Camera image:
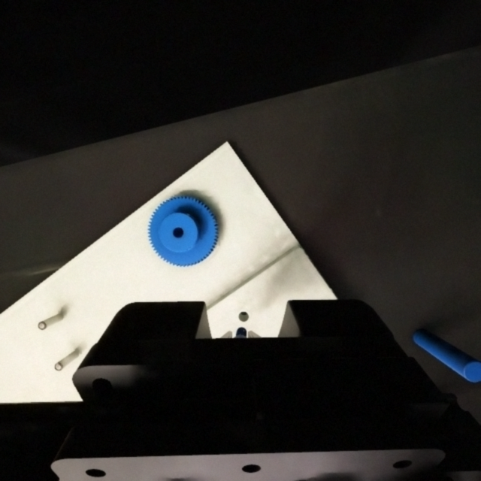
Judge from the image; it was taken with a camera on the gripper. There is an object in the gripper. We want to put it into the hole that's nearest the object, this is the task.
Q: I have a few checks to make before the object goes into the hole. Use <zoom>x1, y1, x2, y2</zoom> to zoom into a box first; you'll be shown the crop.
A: <zoom>180, 270, 280, 370</zoom>
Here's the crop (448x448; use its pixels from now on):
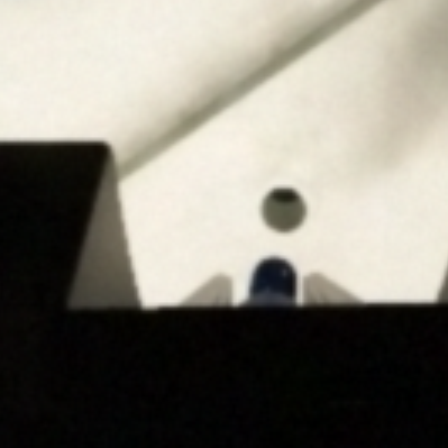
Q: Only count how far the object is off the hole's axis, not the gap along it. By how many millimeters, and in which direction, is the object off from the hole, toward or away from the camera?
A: 4 mm away from the camera
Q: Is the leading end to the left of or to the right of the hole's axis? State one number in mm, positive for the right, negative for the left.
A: -1
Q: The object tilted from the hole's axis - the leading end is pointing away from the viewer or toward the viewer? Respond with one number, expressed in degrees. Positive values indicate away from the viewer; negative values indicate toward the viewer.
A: 5.3
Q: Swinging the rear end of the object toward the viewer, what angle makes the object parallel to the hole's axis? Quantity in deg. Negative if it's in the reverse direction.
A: -5.3
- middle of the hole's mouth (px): (283, 210)
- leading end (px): (274, 279)
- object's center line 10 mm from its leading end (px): (272, 303)
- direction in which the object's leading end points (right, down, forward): [0.04, 0.02, 1.00]
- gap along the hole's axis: 20 mm
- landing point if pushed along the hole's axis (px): (278, 229)
